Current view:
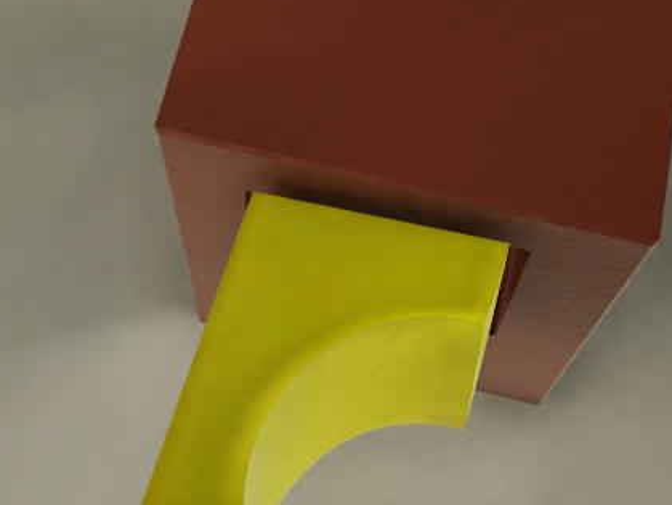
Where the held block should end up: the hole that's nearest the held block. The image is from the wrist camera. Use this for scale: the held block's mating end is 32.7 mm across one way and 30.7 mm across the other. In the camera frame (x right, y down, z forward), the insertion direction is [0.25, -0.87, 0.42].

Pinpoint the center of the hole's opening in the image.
(376, 265)

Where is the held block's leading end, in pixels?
(372, 271)

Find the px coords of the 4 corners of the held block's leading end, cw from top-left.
(249, 170), (515, 240), (481, 360), (254, 296)

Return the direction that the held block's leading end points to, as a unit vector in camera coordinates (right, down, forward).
[0.30, -0.78, 0.55]

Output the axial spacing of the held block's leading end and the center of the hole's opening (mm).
3.9

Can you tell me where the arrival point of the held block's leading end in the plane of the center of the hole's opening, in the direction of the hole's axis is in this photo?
(379, 241)

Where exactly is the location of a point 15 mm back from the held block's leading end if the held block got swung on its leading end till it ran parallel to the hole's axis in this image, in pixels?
(345, 391)

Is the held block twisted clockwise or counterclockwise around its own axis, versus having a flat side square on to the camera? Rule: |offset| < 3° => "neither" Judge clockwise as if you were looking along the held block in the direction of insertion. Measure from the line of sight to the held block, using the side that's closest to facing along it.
Counterclockwise

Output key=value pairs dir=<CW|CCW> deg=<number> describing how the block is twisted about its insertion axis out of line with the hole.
dir=CCW deg=2.1

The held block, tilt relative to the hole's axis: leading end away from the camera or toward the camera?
Away

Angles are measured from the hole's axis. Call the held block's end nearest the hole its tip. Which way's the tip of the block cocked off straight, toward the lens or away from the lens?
Away

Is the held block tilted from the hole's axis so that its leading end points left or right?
Right

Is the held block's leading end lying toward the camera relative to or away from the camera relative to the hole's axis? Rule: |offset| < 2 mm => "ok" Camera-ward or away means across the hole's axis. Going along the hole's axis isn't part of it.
Toward

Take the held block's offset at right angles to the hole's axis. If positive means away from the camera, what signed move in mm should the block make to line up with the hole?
+9.8 mm
